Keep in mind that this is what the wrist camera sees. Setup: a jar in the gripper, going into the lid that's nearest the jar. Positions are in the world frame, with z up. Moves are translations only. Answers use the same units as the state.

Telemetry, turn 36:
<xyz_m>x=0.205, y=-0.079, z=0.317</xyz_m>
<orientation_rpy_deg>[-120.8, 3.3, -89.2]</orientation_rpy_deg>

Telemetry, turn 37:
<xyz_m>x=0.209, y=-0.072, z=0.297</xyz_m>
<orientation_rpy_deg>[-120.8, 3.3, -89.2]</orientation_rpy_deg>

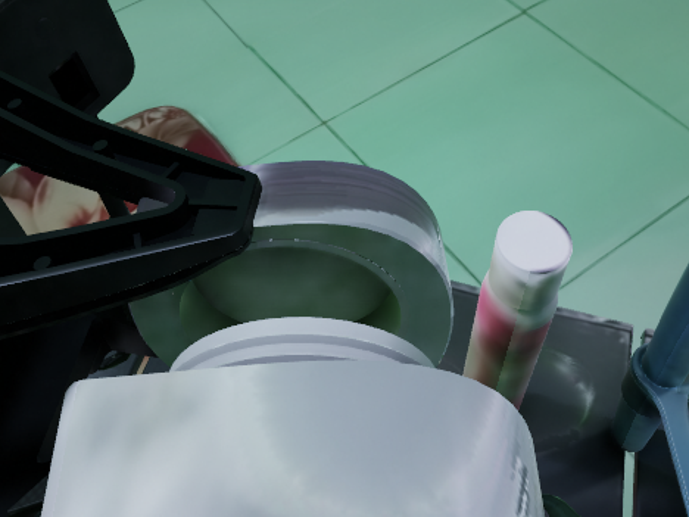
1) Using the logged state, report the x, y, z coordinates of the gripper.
x=0.209, y=-0.072, z=0.297
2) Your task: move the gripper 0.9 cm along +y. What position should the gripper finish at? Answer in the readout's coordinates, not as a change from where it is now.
x=0.209, y=-0.063, z=0.297
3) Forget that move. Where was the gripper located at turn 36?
x=0.205, y=-0.079, z=0.317
